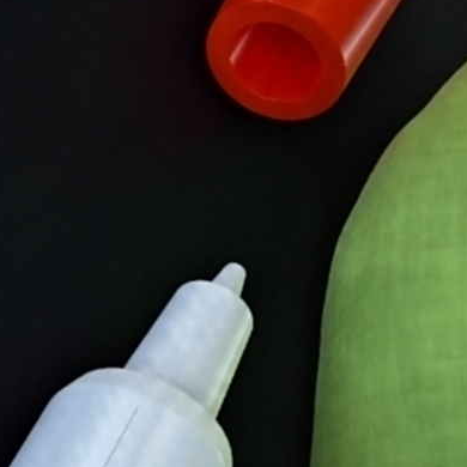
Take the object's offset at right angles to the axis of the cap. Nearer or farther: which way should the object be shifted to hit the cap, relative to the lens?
Nearer

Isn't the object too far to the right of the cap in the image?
Yes

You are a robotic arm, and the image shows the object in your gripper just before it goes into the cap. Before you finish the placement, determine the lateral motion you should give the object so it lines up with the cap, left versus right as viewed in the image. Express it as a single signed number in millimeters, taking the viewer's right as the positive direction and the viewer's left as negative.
-6.9 mm
